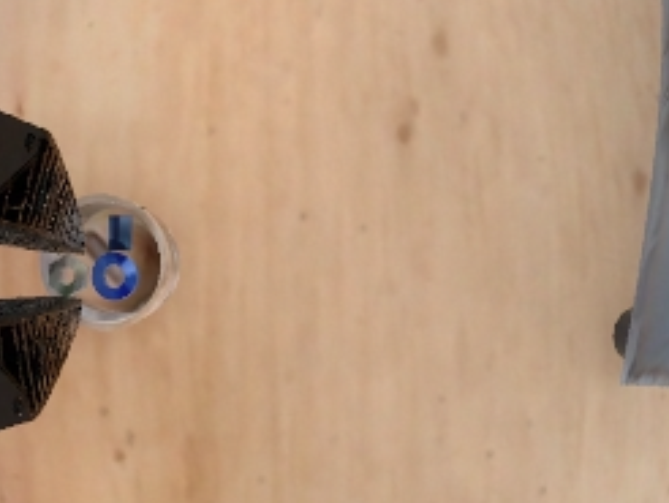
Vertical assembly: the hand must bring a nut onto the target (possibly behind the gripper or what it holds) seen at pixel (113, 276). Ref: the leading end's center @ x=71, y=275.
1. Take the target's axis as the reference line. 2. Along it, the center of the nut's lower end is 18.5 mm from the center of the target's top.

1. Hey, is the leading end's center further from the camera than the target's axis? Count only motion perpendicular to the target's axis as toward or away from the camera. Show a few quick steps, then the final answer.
Leading end at x=71, y=275, target at x=113, y=276
Gap along the axis ≈ 18.5 mm
Pushed straight on, it lands at x=89, y=276
Its miss has a component of 24.0 px further from the camera
Scale that way ≈ 2.81 px/mm
Offset = 24.0 / 2.81 = 8.5 mm
Answer: yes
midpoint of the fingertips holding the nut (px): x=69, y=275
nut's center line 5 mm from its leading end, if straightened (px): x=65, y=275
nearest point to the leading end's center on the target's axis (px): x=97, y=275
